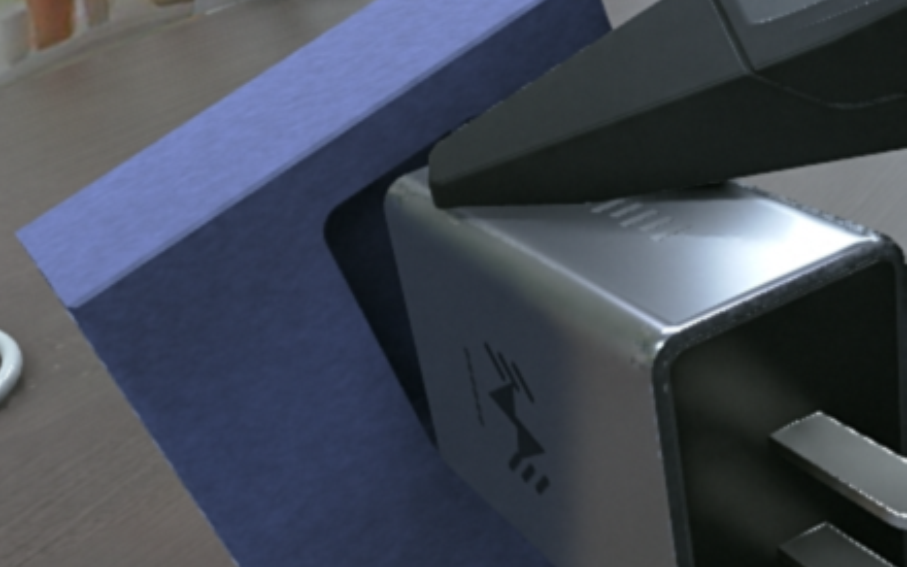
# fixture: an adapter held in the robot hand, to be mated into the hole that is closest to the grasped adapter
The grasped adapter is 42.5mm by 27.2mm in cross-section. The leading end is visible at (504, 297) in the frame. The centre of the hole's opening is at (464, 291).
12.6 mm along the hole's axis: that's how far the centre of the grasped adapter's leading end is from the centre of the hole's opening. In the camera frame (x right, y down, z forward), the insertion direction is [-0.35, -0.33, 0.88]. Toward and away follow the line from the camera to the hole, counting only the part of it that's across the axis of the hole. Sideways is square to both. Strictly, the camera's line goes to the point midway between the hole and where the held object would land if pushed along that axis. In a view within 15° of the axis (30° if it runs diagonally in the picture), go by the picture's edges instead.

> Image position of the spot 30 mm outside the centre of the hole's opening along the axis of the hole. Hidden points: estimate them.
(593, 370)
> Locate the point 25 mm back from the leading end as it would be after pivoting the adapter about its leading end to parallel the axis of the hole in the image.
(624, 367)
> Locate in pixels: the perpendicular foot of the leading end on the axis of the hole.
(513, 321)
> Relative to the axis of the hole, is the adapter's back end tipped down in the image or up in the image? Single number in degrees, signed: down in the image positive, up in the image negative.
1
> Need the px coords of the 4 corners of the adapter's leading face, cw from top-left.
(374, 183), (571, 105), (615, 395), (442, 474)
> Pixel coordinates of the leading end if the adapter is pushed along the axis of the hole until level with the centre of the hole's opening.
(455, 268)
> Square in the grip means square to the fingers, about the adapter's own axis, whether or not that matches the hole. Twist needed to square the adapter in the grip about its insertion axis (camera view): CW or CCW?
CCW
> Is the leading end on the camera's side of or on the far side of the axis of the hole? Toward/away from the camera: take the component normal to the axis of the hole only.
camera's side
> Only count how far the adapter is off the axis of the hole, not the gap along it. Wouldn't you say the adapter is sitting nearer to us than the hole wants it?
Yes
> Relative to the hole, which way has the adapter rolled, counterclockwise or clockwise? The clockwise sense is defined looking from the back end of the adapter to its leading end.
clockwise
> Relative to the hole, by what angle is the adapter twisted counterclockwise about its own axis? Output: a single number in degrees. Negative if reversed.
-12
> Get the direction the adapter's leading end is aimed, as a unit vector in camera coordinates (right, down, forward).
[-0.34, -0.35, 0.87]
